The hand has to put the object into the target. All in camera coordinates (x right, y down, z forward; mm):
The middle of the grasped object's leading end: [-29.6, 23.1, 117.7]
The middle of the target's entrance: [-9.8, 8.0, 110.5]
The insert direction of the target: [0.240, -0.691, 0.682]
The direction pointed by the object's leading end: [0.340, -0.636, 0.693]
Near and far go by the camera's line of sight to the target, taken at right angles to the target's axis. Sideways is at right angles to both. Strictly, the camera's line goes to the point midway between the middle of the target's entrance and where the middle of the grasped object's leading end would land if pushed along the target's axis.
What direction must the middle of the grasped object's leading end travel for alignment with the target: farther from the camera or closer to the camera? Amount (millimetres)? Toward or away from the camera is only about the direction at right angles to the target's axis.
21.2 mm closer
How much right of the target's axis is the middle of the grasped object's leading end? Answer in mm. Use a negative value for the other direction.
-11.0
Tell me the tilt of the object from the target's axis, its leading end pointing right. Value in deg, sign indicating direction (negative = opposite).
7
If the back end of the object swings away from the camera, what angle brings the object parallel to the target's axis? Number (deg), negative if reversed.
0
